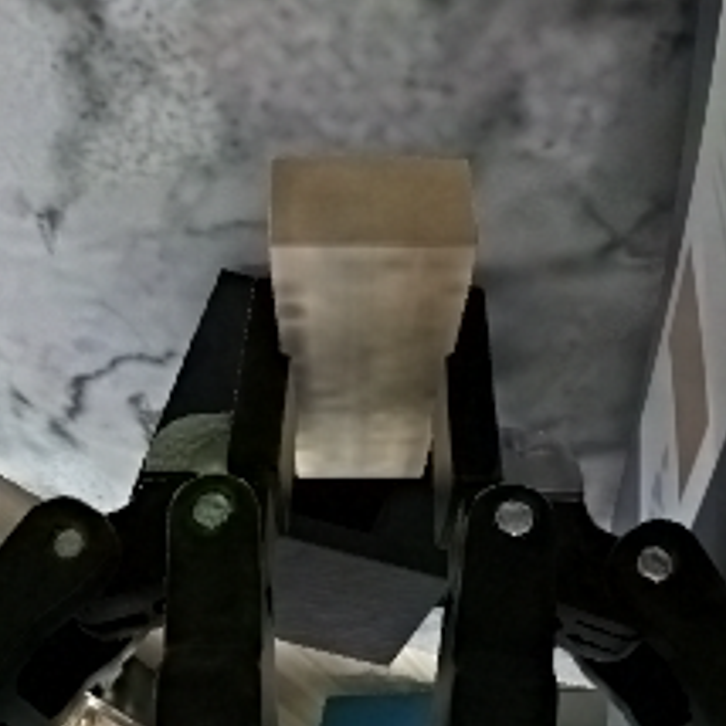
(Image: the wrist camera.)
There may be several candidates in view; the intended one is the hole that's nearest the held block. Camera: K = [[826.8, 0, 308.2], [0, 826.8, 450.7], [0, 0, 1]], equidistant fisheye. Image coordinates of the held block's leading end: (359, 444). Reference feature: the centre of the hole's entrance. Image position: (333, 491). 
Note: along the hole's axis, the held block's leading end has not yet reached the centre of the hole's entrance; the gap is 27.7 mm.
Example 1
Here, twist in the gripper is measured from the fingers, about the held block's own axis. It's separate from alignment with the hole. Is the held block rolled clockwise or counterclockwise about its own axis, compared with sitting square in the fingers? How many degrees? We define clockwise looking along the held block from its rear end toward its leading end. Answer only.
counterclockwise, 2 degrees
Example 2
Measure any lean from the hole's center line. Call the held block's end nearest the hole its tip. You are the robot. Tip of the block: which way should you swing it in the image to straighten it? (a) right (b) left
b
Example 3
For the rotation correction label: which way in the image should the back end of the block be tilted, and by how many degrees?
Right, 7°
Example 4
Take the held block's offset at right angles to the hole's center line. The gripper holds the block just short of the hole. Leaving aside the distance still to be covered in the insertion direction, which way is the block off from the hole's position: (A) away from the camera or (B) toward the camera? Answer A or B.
B
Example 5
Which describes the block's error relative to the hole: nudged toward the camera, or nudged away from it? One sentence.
It's nudged toward the camera.
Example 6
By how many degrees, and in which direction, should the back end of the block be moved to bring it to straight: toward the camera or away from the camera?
16°, away from the camera
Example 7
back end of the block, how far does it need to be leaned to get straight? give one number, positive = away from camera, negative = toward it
+16°
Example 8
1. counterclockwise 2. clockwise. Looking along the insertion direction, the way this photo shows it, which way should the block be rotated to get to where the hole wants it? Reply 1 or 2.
2
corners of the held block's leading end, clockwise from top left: (297, 411), (419, 411), (422, 478), (296, 478)
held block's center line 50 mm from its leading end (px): (366, 309)
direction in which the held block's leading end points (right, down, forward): [0.03, 0.39, 0.92]
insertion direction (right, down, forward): [-0.18, 0.57, 0.80]
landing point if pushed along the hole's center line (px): (331, 514)
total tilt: 17 degrees
